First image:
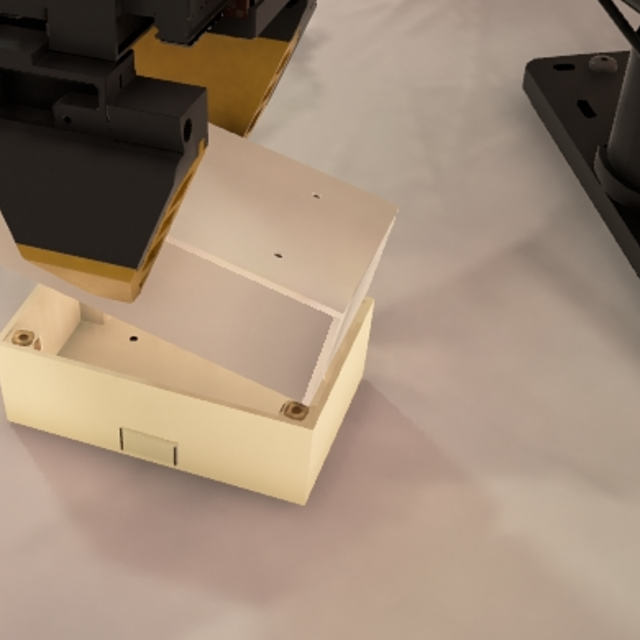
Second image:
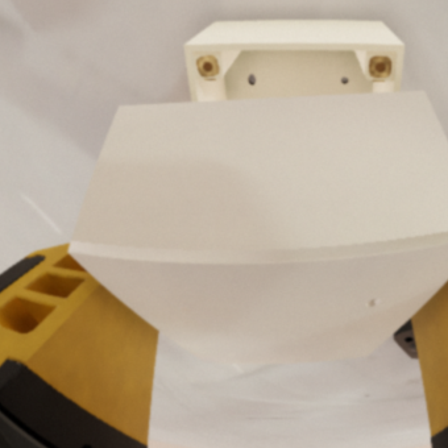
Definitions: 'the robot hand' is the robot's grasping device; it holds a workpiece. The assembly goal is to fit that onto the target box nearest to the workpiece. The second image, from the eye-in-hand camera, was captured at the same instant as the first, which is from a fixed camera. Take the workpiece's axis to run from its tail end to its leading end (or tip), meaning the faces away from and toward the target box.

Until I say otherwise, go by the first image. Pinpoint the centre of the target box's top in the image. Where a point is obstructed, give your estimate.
(187, 320)
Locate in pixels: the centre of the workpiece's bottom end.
(182, 274)
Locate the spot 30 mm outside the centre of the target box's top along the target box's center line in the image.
(186, 249)
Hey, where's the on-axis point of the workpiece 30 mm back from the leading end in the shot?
(206, 199)
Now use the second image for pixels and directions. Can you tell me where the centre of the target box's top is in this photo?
(294, 188)
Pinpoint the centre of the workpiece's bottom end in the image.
(279, 231)
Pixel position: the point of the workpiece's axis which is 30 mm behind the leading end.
(282, 320)
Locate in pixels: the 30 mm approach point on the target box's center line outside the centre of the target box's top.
(287, 250)
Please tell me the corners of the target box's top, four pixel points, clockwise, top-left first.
(182, 44), (405, 44), (365, 276), (223, 269)
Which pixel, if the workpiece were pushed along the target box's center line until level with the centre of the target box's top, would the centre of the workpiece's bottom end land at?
(285, 188)
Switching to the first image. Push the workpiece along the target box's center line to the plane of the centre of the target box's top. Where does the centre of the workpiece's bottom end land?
(183, 326)
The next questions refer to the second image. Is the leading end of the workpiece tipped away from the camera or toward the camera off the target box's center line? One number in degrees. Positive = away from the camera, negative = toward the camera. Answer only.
-13
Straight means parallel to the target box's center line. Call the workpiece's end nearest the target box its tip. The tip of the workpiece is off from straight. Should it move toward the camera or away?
away
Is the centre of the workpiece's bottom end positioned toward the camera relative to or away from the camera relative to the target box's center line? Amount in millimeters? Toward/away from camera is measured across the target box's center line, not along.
Away, 0.3 mm
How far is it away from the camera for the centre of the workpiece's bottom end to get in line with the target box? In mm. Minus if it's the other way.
-0.3
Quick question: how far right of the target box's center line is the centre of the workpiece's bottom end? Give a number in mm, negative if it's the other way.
-3.3
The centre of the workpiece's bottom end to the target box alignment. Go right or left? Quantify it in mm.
Right, 3.3 mm
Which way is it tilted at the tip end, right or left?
left
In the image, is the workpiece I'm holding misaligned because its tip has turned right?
No
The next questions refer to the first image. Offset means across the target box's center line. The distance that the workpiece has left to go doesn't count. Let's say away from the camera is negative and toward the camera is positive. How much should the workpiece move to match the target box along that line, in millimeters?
-3.1 mm
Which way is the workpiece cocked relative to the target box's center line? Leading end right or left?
Left
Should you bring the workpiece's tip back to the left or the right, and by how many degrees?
The right, 15°
